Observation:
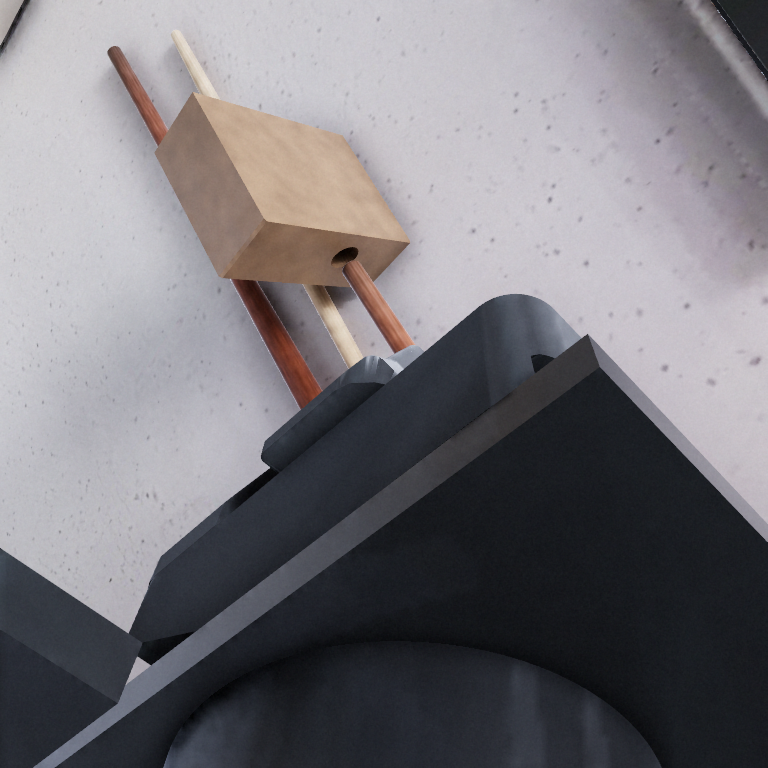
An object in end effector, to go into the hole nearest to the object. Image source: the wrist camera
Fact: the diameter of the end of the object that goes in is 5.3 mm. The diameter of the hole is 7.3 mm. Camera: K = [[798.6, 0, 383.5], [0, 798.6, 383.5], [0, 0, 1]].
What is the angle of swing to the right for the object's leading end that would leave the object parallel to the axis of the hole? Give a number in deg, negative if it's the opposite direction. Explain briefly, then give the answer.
Leading end at [349, 265]
20 mm back along its center line: [393, 332]
If it were straight, that would be at [389, 332]
The difference has a component of 3.6 px to the right
At about 4.39 px/mm, that's 3.6 / 4.39 = 0.8 mm
Its back end leans asin(0.8 / 20) = 2° that way, so its leading end points to the left
Final answer: 2

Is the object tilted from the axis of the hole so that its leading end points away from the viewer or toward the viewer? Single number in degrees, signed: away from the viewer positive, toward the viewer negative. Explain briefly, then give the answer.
Leading end at [349, 265]
20 mm back along its center line: [393, 332]
If it were straight, that would be at [389, 332]
The difference has a component of 2.9 px away from the viewer
At about 1.68 px/mm, that's 2.9 / 1.68 = 1.7 mm
Its back end leans asin(1.7 / 20) = 5° that way, so its leading end points toward the viewer
Final answer: -5
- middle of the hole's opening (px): [344, 257]
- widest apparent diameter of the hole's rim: 31 px
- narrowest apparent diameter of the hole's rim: 15 px
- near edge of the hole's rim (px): [340, 250]
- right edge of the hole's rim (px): [358, 249]
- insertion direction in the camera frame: [-0.47, -0.82, 0.34]
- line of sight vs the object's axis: 67 deg
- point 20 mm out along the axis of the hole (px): [384, 324]
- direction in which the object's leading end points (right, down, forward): [-0.52, -0.81, 0.26]
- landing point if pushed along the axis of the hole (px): [344, 257]
